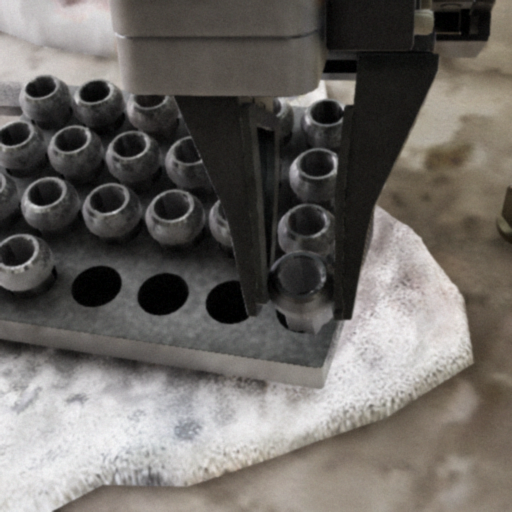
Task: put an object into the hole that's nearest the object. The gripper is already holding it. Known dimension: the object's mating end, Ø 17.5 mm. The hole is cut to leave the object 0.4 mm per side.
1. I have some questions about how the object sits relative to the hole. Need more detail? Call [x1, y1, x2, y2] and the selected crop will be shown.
[220, 190, 410, 380]
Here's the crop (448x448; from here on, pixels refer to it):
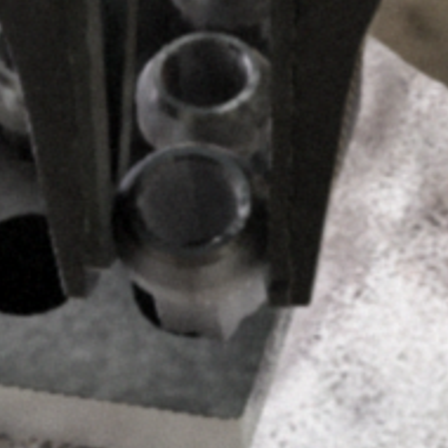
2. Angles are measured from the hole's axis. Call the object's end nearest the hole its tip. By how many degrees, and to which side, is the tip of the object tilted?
2.6° to the right
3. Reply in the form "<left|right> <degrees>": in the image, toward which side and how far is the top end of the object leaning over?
left 2.6
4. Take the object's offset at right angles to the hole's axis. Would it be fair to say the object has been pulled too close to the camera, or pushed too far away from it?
pulled
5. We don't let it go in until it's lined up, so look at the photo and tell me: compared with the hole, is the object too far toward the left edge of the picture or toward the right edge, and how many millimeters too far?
Toward the right edge, 1.5 mm
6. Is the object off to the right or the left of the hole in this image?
The right
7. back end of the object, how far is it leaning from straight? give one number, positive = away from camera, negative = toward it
-9.7°
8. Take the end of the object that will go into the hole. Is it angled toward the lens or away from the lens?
Away from the lens
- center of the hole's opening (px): (195,283)
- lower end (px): (206,288)
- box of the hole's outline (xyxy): [132, 232, 259, 337]
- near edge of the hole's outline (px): (200,337)
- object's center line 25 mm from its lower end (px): (191,211)
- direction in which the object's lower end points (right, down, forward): [0.13, 0.46, 0.88]
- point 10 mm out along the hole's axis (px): (191,245)
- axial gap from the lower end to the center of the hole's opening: 6.5 mm
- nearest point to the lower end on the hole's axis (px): (193,259)
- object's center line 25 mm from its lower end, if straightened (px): (197,183)
